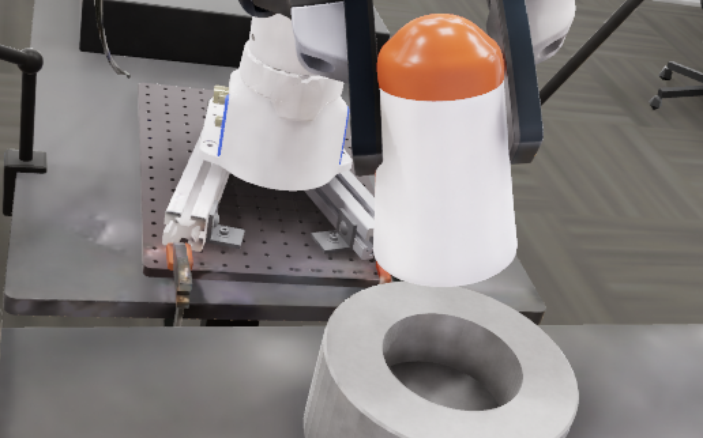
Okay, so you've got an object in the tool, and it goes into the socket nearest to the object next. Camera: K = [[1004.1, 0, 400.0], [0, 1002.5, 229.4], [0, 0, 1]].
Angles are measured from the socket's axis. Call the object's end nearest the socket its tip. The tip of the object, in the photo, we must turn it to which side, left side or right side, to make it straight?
left
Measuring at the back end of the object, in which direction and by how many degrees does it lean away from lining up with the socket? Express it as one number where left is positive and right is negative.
+16°
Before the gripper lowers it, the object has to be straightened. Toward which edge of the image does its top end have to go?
Right
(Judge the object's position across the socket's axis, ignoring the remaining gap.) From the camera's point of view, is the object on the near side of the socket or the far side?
The far side.
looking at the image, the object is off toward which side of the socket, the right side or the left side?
the left side
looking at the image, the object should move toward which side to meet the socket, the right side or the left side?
the right side
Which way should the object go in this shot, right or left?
It should go right.
